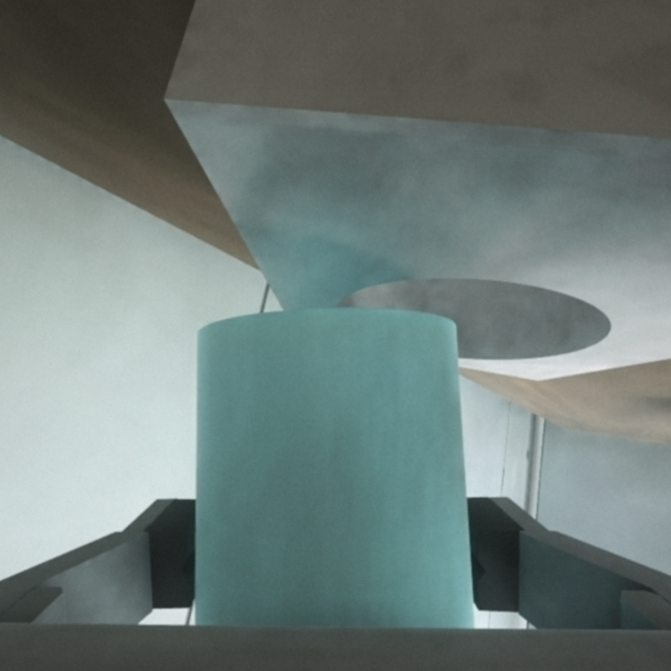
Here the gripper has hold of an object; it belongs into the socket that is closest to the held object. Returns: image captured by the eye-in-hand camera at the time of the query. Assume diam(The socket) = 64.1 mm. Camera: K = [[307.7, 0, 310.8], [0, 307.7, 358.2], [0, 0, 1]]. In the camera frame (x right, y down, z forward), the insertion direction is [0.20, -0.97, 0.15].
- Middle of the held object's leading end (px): (324, 336)
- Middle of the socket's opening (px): (449, 331)
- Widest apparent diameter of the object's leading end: 259 px
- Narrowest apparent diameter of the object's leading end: 43 px
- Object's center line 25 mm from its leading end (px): (326, 432)
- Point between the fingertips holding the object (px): (328, 520)
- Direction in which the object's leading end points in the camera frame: [-0.02, -1.00, 0.08]
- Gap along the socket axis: 9.1 mm
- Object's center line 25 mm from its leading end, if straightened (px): (305, 431)
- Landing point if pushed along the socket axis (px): (330, 304)
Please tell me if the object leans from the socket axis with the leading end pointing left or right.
Left
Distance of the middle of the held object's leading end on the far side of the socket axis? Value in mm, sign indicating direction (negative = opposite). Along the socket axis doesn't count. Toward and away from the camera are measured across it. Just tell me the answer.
-9.4
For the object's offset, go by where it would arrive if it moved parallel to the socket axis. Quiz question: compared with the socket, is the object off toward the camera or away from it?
Toward it
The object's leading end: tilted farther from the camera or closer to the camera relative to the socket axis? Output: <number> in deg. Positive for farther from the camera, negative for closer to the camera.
-7
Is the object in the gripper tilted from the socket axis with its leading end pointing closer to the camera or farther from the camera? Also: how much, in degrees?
7 degrees closer
